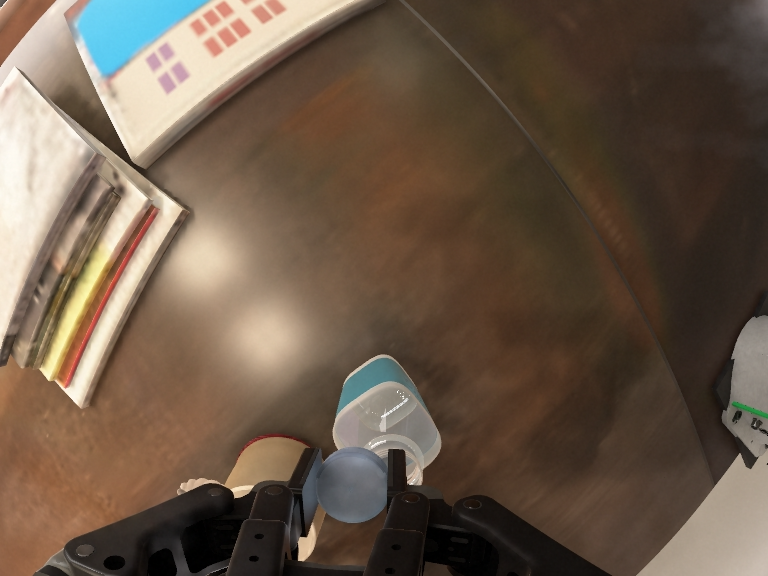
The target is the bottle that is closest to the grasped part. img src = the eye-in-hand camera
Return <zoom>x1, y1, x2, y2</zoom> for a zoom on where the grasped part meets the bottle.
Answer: <zoom>260, 346, 490, 576</zoom>
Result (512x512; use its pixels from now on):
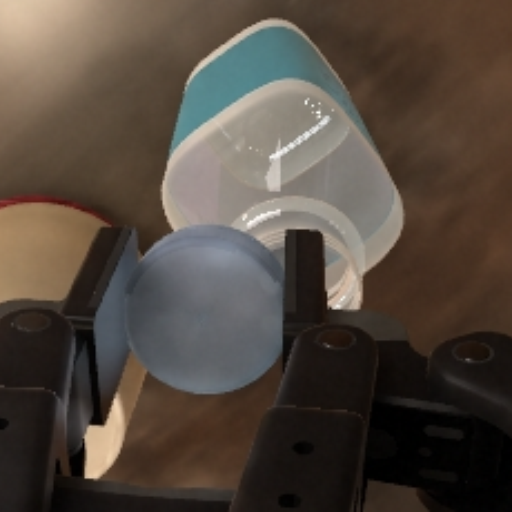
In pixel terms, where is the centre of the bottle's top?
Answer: (297, 298)
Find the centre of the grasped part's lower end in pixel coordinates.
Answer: (210, 299)
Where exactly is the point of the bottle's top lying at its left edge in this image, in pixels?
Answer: (229, 301)
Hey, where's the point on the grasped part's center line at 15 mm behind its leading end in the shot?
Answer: (204, 317)
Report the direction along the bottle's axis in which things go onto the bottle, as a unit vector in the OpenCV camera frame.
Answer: [-0.04, -0.01, 1.00]
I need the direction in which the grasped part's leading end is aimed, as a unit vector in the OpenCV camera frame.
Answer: [0.00, 0.27, 0.96]
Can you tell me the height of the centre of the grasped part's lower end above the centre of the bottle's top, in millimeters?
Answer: 5.1 mm
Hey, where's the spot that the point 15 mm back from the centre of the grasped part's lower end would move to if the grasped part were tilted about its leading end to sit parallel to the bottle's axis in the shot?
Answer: (208, 338)
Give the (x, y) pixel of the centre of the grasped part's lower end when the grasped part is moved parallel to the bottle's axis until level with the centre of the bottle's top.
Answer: (211, 287)
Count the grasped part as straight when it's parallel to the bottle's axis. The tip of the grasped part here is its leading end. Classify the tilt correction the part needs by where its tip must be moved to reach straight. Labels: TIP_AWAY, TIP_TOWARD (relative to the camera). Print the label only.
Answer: TIP_TOWARD
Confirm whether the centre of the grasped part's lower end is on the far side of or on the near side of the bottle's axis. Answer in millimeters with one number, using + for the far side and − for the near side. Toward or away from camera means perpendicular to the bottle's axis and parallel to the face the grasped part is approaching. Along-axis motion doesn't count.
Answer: -3.3
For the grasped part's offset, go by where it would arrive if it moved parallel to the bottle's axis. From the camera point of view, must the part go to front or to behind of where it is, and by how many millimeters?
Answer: To behind, 3.3 mm
